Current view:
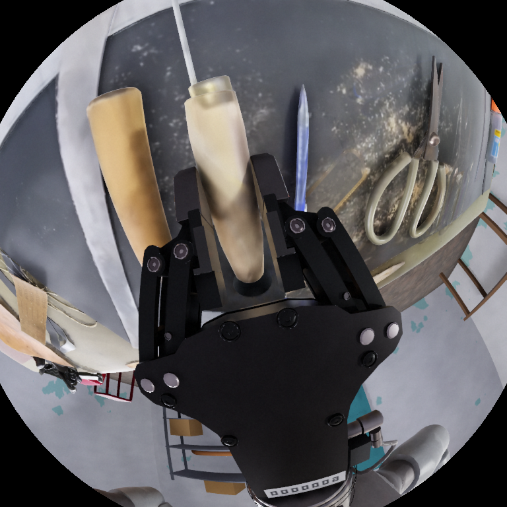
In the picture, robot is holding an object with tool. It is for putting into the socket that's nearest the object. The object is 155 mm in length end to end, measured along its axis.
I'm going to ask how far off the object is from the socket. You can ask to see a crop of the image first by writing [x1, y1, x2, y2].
[150, 160, 360, 370]
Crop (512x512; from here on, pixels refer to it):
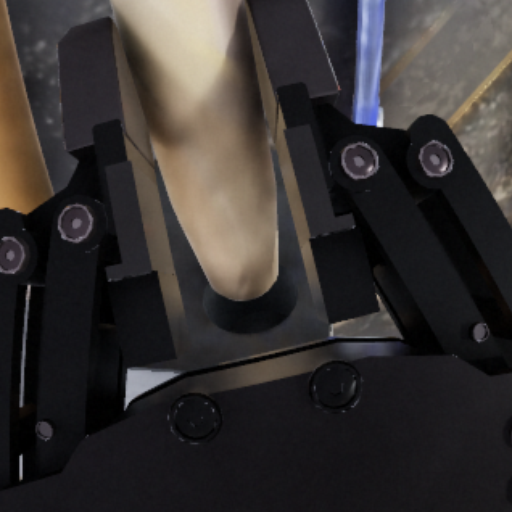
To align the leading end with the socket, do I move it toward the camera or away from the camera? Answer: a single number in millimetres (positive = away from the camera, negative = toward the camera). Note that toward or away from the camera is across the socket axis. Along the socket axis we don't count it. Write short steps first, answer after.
Leading end at [245, 280], socket at [250, 294]
Gap along the axis ≈ 2.8 mm
Pushed straight in, it lands at [247, 287]
Its miss has a component of 7.3 px away from the camera
Scale that way ≈ 3.36 px/mm
Offset = 7.3 / 3.36 = 2.2 mm
So: -2.2
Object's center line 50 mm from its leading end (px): [194, 82]
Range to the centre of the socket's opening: 11.1 cm
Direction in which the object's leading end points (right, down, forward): [0.16, 0.71, 0.69]
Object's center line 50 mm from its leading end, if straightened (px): [196, 83]
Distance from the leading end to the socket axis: 2.2 mm
